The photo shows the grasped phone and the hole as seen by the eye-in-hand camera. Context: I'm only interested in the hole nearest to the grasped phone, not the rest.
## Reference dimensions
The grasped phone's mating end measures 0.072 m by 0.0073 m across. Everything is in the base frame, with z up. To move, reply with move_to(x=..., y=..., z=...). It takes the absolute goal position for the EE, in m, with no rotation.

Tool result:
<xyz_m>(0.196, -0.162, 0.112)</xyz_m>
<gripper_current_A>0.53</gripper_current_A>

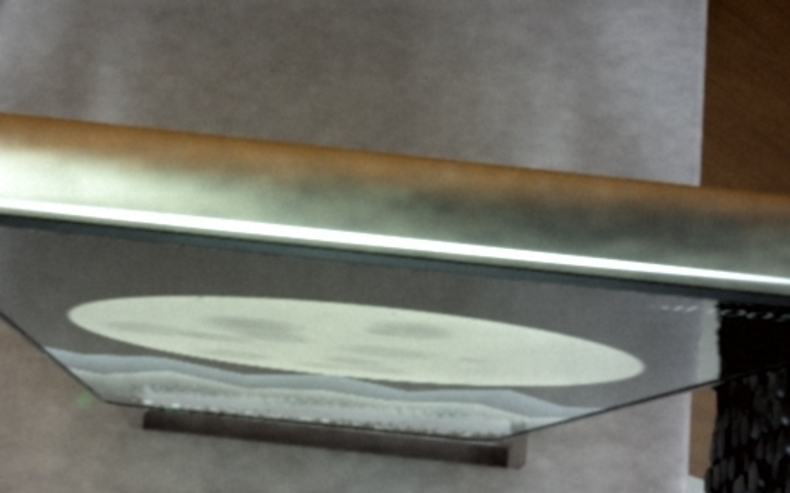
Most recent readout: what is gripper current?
0.53 A
